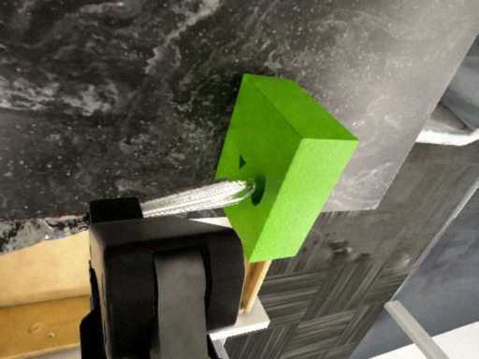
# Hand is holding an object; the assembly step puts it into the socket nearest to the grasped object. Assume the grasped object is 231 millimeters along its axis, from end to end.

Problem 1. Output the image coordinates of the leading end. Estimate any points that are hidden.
(254, 186)
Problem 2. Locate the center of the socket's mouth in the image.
(258, 189)
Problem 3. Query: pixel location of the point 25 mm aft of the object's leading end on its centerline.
(221, 192)
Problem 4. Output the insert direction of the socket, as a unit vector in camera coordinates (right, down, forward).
[0.90, -0.02, 0.44]
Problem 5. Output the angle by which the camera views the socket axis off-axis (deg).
61
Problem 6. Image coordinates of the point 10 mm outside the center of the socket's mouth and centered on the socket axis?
(244, 190)
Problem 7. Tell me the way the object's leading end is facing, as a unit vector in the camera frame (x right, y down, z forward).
[0.81, -0.13, 0.57]
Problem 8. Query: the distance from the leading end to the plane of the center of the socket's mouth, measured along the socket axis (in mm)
0.5
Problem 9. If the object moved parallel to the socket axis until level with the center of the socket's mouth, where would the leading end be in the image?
(255, 186)
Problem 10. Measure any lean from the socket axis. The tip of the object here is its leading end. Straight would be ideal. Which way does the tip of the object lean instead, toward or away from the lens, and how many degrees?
Away from the lens, 8°
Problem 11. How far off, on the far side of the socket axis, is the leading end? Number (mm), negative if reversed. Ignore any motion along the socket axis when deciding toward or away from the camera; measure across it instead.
3.7
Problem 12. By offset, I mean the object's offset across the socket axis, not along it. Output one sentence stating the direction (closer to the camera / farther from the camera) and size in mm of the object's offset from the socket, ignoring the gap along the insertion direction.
The object is 3.7 mm farther from the camera.
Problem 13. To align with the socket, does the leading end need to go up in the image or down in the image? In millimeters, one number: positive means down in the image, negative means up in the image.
2.3
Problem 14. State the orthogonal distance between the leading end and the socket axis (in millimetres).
4.3
